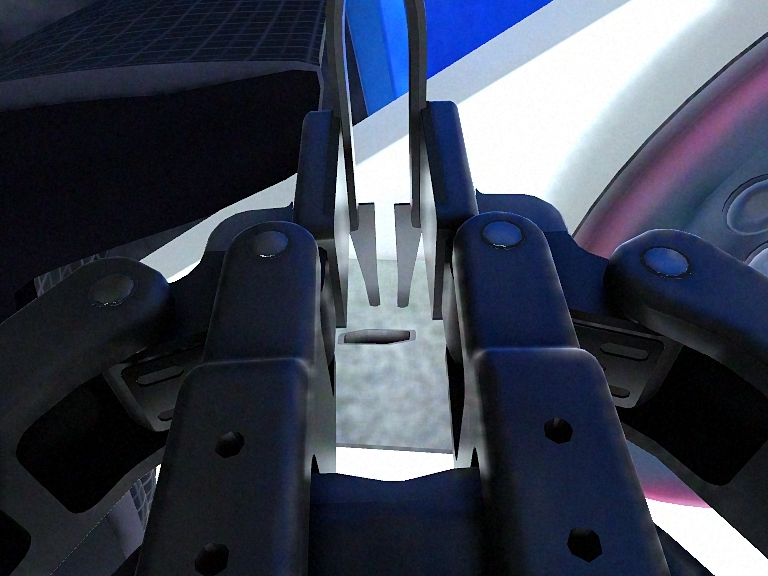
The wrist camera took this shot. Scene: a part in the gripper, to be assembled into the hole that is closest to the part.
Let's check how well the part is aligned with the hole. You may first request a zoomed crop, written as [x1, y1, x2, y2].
[210, 80, 530, 400]
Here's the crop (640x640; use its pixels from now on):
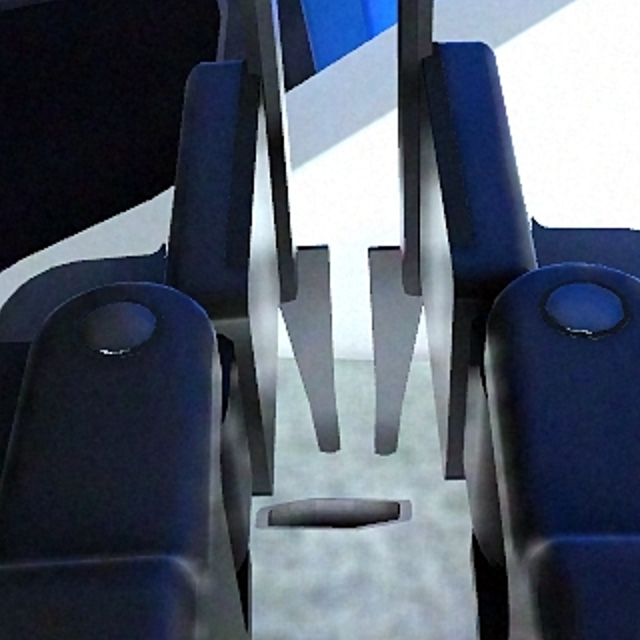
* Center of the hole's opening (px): (334, 514)
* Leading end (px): (357, 452)
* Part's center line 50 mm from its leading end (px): (338, 35)
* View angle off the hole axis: 46°
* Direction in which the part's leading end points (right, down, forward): [0.04, 0.78, 0.62]
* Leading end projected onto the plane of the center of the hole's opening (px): (360, 534)
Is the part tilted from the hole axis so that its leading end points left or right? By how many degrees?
0°
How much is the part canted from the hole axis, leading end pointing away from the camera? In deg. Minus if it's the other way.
-1
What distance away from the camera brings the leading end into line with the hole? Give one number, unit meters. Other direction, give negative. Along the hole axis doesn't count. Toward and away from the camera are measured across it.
+0.0039
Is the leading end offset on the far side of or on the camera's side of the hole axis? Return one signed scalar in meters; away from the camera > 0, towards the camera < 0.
-0.0039
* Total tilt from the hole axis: 1°
